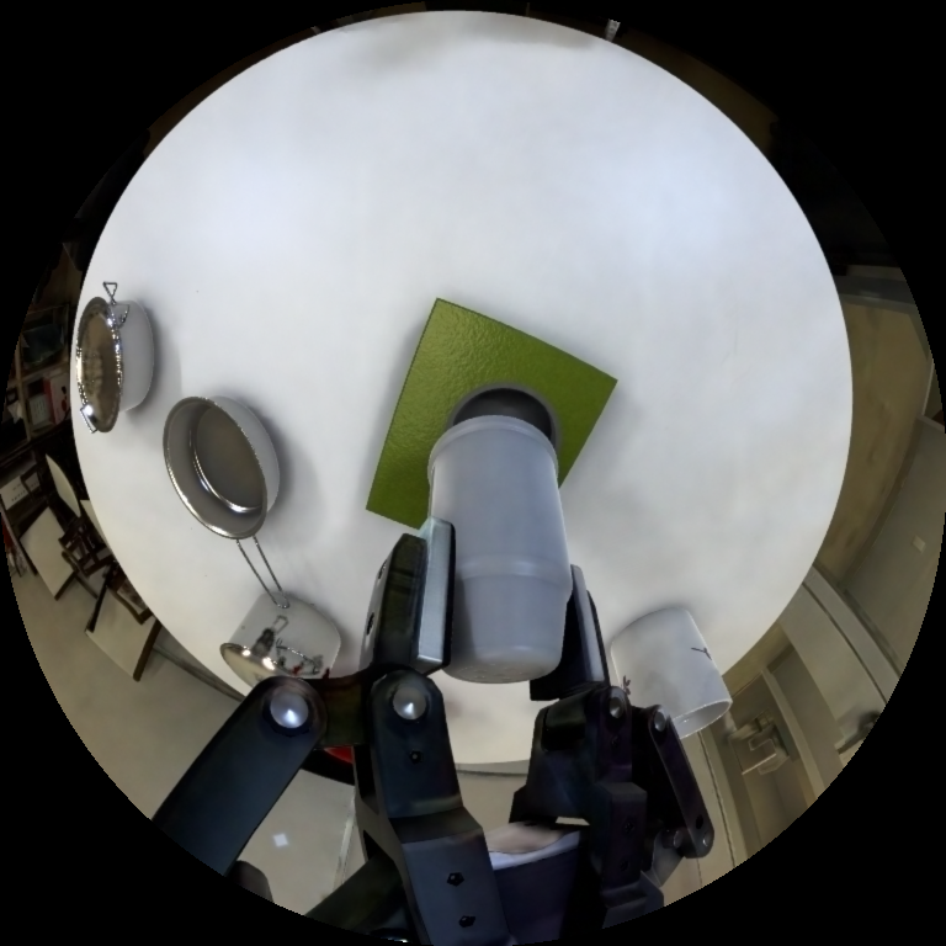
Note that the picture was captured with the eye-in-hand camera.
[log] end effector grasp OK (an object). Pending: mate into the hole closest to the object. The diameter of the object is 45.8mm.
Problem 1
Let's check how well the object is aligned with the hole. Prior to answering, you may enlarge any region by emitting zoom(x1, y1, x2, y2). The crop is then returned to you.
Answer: zoom(300, 310, 700, 710)
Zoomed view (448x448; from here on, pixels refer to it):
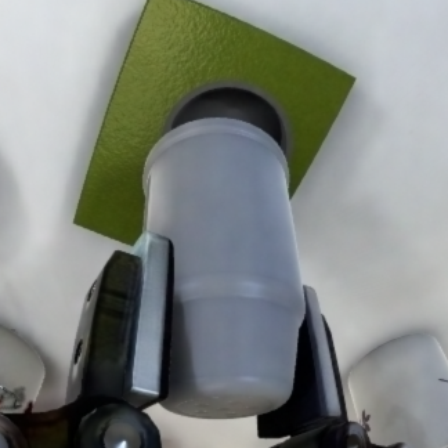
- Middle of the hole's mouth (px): (227, 146)
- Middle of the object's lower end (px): (215, 177)
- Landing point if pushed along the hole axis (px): (214, 145)
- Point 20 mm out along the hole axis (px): (230, 165)
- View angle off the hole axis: 19.7°
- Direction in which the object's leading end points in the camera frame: [0.01, -0.66, 0.75]
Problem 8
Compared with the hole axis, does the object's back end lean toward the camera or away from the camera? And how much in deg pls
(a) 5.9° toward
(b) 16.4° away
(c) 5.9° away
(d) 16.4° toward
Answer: b
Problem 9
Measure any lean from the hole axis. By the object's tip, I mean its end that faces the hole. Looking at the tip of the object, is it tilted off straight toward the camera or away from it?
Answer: Toward
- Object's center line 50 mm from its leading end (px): (221, 320)
